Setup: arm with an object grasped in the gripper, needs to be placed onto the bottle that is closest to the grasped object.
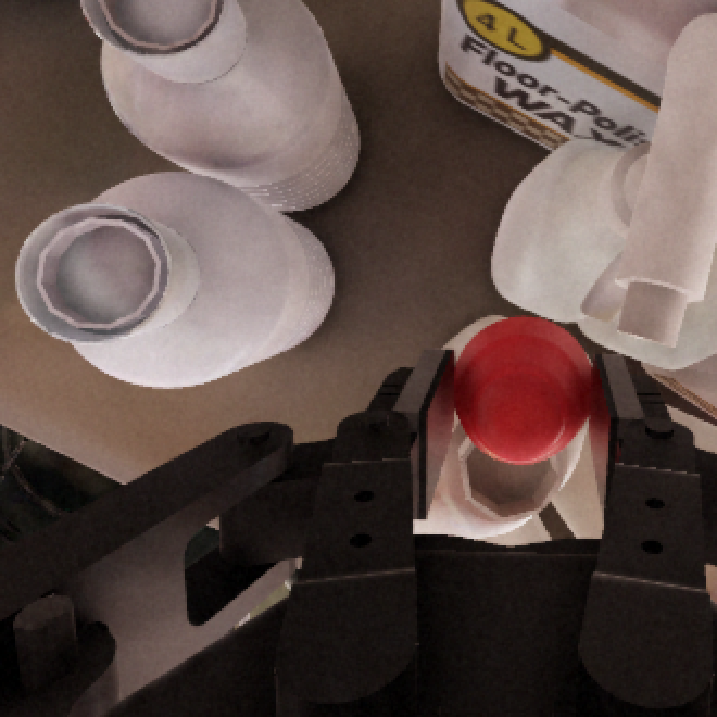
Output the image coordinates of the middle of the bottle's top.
[513, 468]
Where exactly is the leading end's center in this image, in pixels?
[523, 386]
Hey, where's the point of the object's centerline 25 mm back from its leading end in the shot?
[520, 410]
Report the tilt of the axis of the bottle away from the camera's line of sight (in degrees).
16.1°
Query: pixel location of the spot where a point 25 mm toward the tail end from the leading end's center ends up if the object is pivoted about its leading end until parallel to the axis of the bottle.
[541, 403]
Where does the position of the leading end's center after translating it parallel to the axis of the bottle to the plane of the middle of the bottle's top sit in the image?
[514, 378]
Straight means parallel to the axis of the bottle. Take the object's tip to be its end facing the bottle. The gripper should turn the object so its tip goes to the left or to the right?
So the tip goes to the left.
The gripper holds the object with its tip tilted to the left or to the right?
The tip is tilted to the right.
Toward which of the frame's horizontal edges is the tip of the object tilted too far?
Toward the top edge
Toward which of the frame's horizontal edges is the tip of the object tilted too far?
Toward the top edge
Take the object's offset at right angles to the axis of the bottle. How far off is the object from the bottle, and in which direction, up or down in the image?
23.6 mm up
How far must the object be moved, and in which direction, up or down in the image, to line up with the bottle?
23.6 mm down
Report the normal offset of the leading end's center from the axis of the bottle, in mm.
23.6 mm
